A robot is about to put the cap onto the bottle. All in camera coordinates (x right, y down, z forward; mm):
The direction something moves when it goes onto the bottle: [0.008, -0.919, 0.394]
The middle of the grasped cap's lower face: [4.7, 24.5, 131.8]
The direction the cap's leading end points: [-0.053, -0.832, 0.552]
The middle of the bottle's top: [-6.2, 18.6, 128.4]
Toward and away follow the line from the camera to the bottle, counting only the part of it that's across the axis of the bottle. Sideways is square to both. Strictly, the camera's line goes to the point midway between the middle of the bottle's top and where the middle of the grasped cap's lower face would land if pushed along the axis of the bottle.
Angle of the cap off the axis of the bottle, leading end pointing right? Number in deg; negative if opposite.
-3
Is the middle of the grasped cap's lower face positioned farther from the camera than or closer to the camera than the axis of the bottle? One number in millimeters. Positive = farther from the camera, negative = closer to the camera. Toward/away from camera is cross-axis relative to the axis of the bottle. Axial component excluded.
5.3
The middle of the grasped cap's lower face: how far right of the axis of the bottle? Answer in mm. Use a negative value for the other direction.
11.0
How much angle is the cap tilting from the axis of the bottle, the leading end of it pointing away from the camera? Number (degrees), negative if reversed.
10
